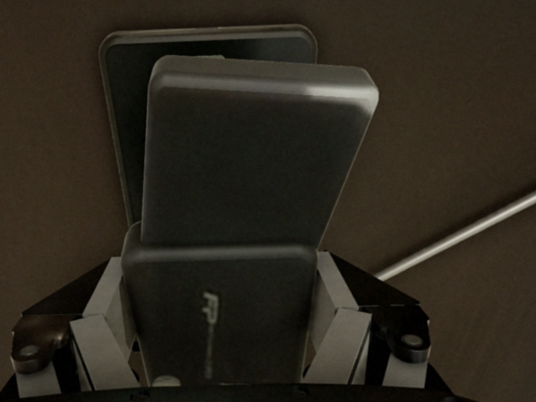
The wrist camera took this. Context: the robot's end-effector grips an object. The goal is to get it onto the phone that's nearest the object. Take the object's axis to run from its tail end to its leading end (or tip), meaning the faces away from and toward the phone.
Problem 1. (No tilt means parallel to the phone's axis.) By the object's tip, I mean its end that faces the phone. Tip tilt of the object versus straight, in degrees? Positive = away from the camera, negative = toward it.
-5°
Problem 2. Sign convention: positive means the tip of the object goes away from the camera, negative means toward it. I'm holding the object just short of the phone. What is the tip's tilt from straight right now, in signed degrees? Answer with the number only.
-5
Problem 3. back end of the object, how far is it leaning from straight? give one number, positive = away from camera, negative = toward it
+5°
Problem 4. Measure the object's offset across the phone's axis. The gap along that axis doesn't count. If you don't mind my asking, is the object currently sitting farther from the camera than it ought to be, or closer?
closer
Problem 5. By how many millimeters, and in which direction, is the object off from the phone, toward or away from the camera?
12.5 mm toward the camera
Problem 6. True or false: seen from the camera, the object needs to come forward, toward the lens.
False
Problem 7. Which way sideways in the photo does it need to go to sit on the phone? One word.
left
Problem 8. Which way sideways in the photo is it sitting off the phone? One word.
right
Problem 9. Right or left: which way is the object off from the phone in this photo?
It's off to the right.
